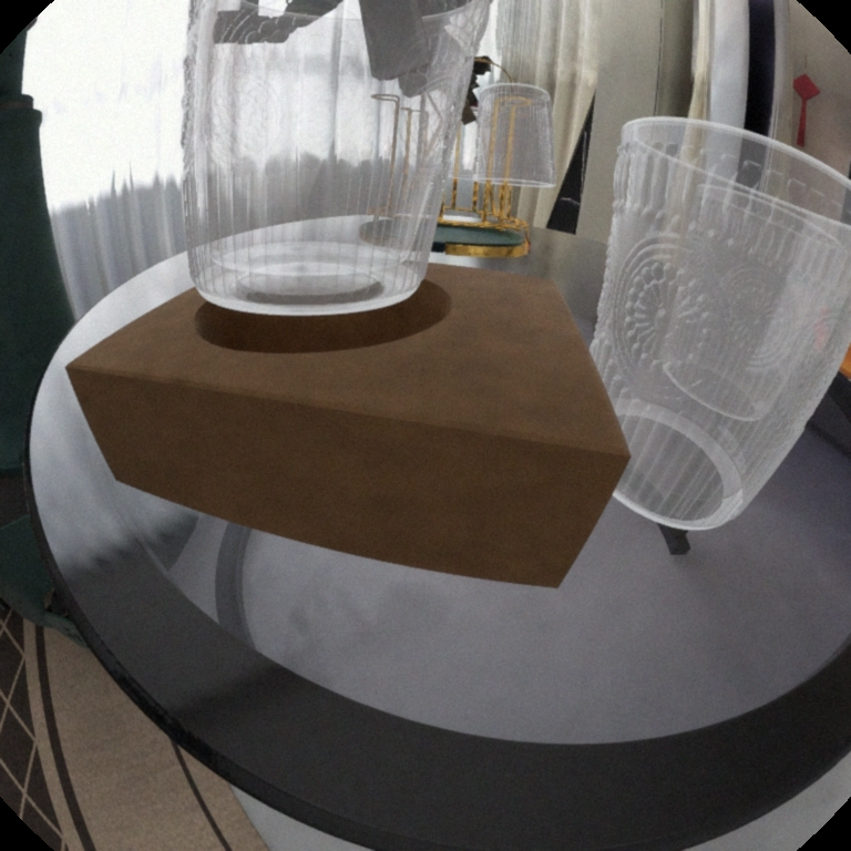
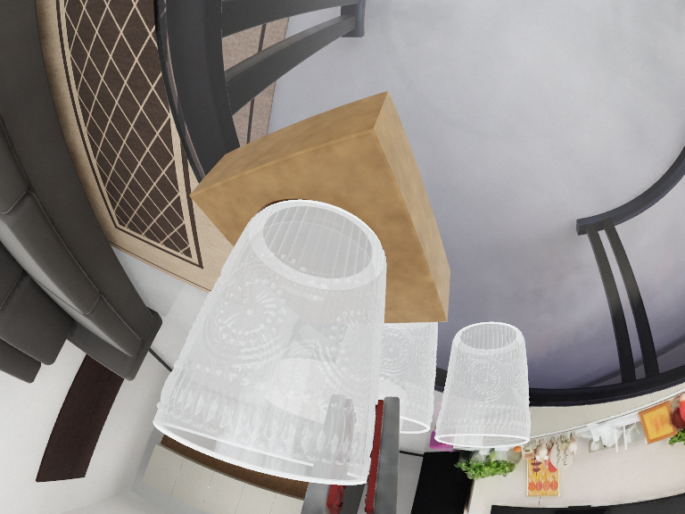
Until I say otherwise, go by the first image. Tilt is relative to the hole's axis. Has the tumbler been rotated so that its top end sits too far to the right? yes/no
yes

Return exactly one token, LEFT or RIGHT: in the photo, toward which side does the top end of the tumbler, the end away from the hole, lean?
RIGHT

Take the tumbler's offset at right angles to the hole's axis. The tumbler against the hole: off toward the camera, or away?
away

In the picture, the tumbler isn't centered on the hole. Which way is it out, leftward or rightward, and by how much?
Leftward, 4 mm

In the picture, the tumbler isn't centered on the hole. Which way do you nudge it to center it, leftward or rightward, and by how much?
Rightward, 4 mm
